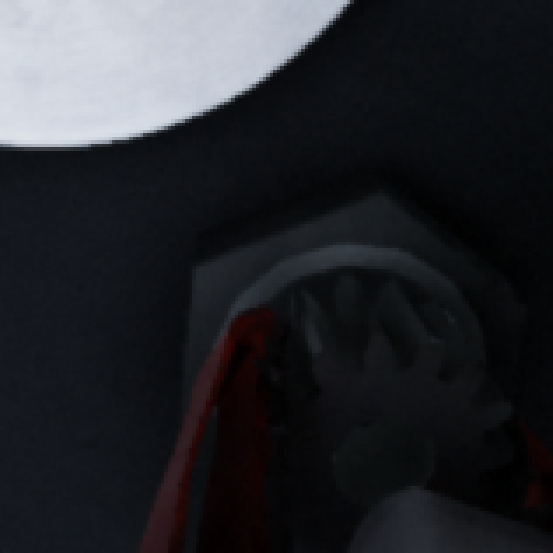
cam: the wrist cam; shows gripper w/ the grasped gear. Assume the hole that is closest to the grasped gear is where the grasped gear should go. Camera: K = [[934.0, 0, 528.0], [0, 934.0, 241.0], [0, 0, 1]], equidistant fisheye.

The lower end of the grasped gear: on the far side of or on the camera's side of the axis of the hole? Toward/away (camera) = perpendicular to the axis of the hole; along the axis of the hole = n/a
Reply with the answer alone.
camera's side
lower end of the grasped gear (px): [352, 390]
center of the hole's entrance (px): [350, 379]
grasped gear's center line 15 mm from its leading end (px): [369, 431]
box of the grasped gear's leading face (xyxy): [231, 275, 467, 493]
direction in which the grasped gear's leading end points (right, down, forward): [-0.35, -0.30, 0.89]
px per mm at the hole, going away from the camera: 5.0
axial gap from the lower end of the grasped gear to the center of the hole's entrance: 8.8 mm
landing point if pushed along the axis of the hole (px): [346, 369]
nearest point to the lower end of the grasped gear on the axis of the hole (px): [356, 400]
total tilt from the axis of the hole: 4°
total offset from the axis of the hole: 2.2 mm
